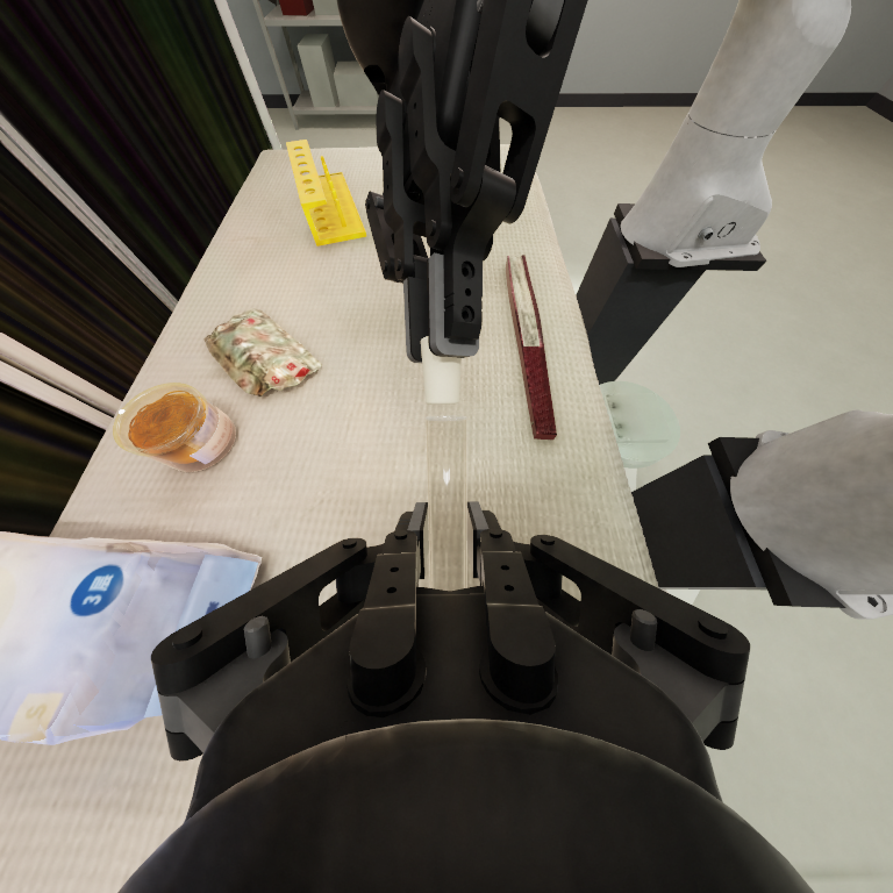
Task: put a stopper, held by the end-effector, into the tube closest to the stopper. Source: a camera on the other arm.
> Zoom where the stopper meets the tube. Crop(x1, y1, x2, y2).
crop(390, 320, 510, 440)
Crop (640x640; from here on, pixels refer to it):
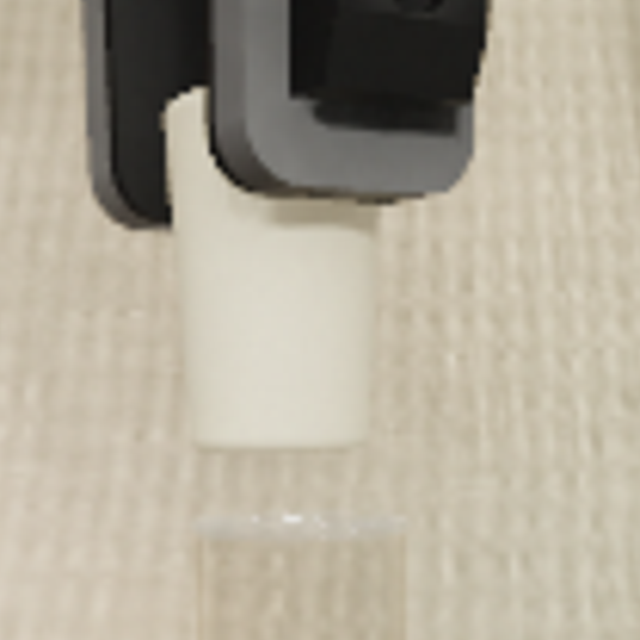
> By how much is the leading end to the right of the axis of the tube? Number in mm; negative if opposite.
-1.7
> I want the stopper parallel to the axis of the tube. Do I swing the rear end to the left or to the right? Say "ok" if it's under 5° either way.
ok
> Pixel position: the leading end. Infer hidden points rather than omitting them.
(280,451)
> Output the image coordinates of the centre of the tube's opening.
(299,519)
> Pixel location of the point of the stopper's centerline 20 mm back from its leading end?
(275,221)
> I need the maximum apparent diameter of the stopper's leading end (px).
180 px
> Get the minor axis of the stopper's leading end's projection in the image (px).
2 px
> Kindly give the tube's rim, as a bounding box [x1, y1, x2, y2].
[203, 513, 393, 525]
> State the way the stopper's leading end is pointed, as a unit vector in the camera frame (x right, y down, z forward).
[0.02, 0.99, 0.16]
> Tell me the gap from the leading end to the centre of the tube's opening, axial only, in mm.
6.2 mm
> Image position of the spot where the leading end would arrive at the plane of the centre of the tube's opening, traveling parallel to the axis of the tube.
(281,520)
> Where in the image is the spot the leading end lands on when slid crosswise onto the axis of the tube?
(298,450)
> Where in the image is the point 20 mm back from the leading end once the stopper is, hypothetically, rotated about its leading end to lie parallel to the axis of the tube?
(276,221)
